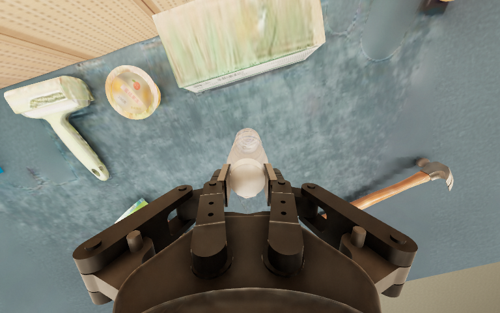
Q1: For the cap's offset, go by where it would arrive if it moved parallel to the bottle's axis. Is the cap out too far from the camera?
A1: No
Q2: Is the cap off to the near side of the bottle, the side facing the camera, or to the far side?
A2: near
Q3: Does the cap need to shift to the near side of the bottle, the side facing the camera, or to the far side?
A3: far
